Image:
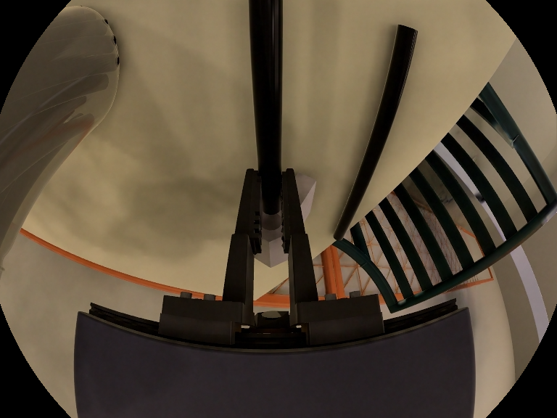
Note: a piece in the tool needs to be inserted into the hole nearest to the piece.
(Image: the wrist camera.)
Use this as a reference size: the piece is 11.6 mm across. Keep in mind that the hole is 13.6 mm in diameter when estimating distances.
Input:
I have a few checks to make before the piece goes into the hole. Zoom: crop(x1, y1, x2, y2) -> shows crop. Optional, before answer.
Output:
crop(200, 150, 310, 260)
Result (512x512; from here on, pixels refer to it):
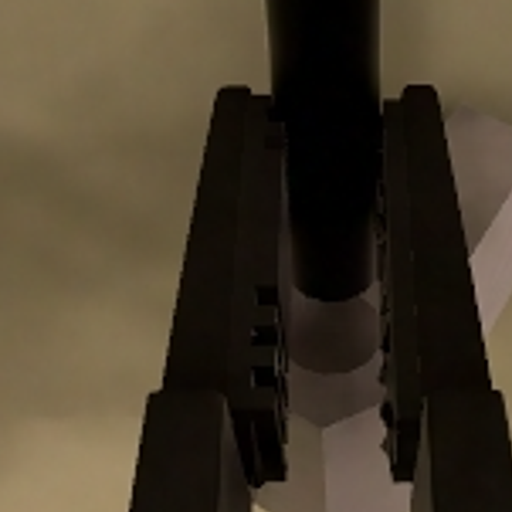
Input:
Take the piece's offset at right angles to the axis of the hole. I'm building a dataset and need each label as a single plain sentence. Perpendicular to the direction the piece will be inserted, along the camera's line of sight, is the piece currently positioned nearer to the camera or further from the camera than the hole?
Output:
It is positioned further from the camera.
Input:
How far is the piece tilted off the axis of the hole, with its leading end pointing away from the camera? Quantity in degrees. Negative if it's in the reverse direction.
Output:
-2
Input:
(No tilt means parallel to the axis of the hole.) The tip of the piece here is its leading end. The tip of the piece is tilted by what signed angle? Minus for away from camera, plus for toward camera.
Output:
+2°
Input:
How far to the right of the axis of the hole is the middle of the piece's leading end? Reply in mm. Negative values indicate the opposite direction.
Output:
0.5
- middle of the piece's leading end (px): x=332, y=266
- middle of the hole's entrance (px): x=330, y=330
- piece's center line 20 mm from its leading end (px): x=328, y=145
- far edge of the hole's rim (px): x=329, y=289
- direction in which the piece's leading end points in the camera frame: [0.00, 0.65, 0.76]
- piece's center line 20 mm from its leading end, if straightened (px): x=329, y=149
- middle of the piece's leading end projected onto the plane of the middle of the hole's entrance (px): x=333, y=305
